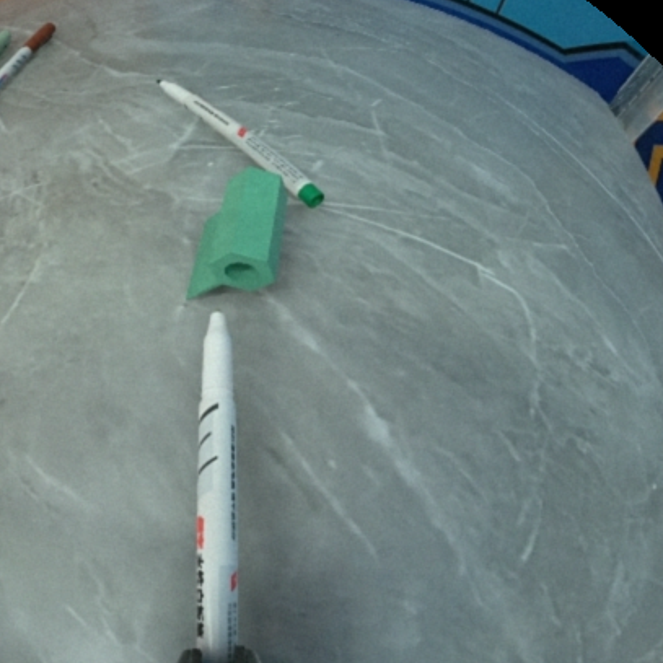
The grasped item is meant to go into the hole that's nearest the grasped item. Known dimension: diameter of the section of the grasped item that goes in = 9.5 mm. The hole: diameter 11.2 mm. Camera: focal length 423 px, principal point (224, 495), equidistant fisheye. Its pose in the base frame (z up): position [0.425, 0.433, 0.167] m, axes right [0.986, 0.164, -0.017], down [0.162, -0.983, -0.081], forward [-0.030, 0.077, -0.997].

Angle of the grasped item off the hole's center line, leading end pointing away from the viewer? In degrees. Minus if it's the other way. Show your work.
If it were straight, the grasped item would be seen about 61° from end-on
It's seen about 53° from end-on
Its back end leans 61 - 53 = 8° toward the viewer, so its leading end points away from the viewer
=> 8
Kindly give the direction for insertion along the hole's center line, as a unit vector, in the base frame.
[0.00, 1.00, 0.00]
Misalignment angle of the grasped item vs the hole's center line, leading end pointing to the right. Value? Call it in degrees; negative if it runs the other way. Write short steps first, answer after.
Leading end at (217, 309)
50 mm back along its center line: (217, 466)
If it were straight, that would be at (187, 468)
The difference has a component of 28.5 px to the right
At about 3.72 px/mm, that's 28.5 / 3.72 = 7.7 mm
Its back end leans asin(7.7 / 50) = 9° that way, so its leading end points to the left
=> -9
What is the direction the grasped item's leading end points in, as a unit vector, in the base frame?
[-0.17, 0.98, -0.12]
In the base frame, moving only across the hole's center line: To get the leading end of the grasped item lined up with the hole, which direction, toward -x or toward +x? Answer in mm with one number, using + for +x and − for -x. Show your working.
Move to the right ≈ 5.1 mm, along [0.99, 0.00, -0.11]
Move away from the viewer ≈ 0.4 mm, along [-0.11, 0.00, -0.99]
x: 5.1 × 0.99 + 0.4 × -0.11 = 5.0 mm
=> 5.0
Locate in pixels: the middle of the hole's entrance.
(241, 272)
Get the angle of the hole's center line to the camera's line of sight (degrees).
55°
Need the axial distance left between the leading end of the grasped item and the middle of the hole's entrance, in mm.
15.7 mm
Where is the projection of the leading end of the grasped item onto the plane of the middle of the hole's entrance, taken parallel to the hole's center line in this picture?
(226, 269)
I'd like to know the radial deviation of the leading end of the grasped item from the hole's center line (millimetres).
5.1 mm
